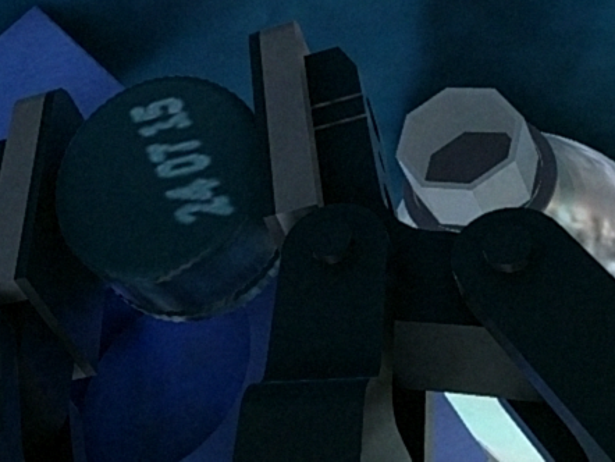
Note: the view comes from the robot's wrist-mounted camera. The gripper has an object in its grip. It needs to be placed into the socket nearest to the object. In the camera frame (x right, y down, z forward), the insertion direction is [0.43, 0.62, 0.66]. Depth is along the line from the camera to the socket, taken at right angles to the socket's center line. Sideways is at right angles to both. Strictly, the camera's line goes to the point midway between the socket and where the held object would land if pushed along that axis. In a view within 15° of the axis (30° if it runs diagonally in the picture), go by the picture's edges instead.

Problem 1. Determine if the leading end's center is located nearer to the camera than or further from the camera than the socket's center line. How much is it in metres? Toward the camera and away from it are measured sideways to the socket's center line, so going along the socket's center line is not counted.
Further, 0.0021 m
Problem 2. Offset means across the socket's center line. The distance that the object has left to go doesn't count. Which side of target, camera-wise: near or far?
Far.
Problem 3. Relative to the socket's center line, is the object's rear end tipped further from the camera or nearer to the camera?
Nearer
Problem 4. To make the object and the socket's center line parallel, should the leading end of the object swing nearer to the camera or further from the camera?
Nearer
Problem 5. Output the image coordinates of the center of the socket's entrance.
(145, 364)
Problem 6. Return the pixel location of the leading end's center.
(197, 217)
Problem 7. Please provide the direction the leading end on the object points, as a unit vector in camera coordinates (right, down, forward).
[0.30, 0.47, 0.83]
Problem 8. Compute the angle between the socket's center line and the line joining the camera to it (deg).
39°
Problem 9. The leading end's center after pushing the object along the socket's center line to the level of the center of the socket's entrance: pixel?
(234, 261)
